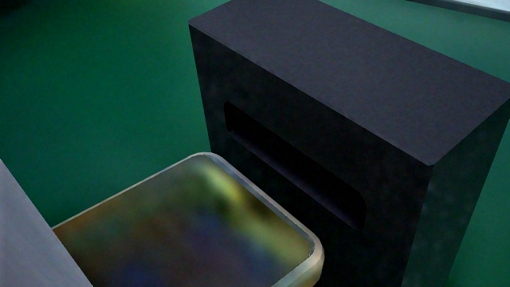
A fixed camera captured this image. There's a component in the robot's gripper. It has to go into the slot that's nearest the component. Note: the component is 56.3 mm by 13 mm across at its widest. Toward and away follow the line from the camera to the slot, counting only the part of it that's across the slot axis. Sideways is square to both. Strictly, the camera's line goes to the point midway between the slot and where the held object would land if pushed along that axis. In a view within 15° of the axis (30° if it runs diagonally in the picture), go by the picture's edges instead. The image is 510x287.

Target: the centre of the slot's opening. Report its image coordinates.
x=286, y=161

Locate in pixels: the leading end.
x=265, y=203

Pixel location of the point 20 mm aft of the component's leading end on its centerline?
x=214, y=236

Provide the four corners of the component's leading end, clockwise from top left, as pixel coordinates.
x=215, y=148, x=329, y=241, x=323, y=266, x=215, y=172

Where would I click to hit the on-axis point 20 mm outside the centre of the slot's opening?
x=235, y=197

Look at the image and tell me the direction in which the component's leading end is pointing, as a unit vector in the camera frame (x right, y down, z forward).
[0.75, -0.41, 0.52]

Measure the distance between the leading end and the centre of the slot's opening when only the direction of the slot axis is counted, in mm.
9.5

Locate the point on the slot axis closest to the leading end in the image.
x=263, y=177

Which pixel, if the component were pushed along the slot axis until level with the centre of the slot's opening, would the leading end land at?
x=288, y=186

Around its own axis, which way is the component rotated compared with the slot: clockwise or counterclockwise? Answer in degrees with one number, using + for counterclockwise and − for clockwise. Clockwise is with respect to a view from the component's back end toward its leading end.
-1.6

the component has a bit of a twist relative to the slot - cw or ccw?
cw

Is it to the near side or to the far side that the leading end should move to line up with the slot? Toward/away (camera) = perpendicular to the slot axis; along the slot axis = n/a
near side

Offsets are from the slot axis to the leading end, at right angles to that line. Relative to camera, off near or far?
Far

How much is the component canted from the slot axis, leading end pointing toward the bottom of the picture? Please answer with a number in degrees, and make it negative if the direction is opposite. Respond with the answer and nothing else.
3.3

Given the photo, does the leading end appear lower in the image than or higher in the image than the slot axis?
lower

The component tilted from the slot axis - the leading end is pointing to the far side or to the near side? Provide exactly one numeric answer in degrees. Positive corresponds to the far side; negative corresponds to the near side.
5.5
